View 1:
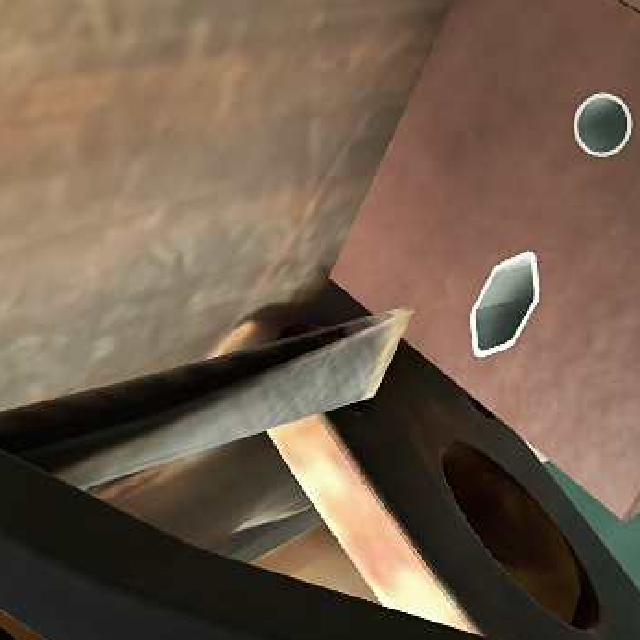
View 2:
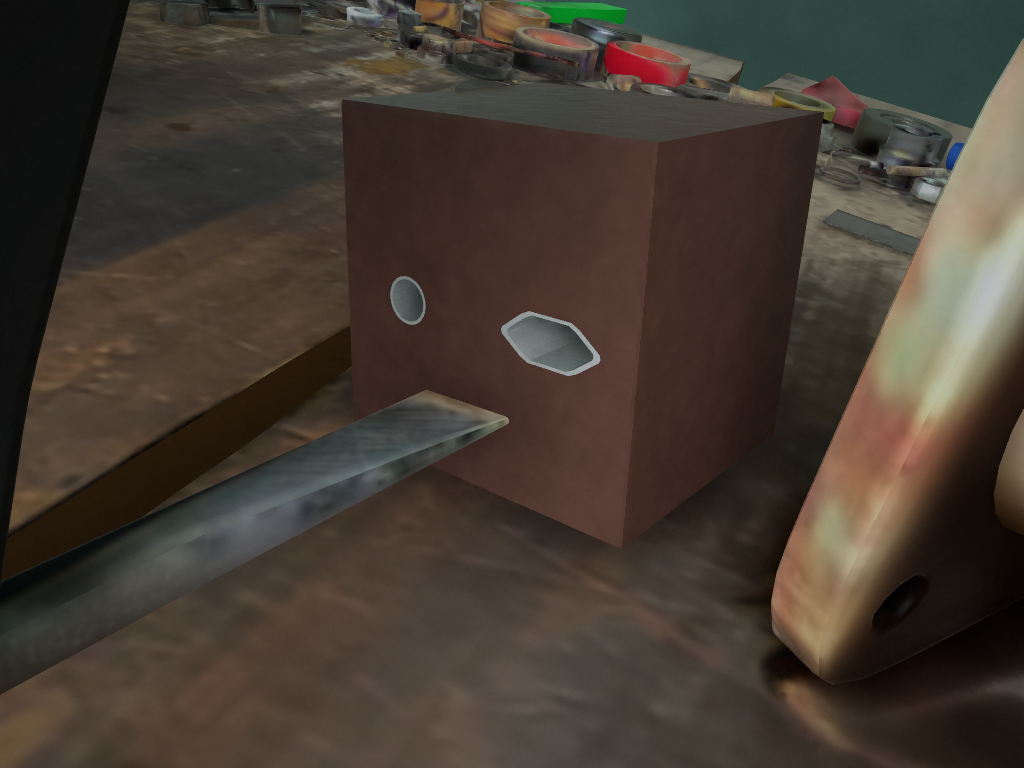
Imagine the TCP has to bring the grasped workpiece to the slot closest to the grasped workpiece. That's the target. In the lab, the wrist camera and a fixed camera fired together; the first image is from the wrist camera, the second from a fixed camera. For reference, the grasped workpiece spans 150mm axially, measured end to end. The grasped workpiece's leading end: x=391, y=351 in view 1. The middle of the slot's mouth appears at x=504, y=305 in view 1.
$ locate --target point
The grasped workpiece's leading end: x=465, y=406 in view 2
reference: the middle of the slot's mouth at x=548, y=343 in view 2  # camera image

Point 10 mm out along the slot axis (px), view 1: x=472, y=314
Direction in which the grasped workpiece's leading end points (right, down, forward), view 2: [0.62, -0.31, 0.72]
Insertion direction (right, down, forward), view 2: [0.63, -0.28, 0.72]
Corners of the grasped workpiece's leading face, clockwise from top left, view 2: x=424, y=388, x=509, y=416, x=509, y=425, x=424, y=396
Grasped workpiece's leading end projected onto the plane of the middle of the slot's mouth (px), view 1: x=484, y=324
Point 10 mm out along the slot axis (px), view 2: x=512, y=358
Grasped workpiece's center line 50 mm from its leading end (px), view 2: x=166, y=554
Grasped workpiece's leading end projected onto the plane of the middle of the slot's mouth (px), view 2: x=571, y=358
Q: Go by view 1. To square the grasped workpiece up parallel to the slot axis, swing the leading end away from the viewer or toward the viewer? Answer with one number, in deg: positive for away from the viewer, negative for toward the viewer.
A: 1.5
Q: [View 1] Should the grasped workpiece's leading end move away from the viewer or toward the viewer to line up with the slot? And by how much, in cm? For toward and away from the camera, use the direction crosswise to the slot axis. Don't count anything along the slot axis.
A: Toward, 0.46 cm
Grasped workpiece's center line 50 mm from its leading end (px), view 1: x=112, y=431
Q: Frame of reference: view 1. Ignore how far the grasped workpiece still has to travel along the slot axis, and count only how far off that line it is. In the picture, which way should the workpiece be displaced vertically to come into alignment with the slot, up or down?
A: Up
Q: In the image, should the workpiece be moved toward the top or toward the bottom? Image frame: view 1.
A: Top
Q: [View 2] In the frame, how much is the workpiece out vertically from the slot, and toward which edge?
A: 3.9 mm, toward the bottom edge
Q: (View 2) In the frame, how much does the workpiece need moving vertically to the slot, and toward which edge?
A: 3.9 mm, toward the top edge
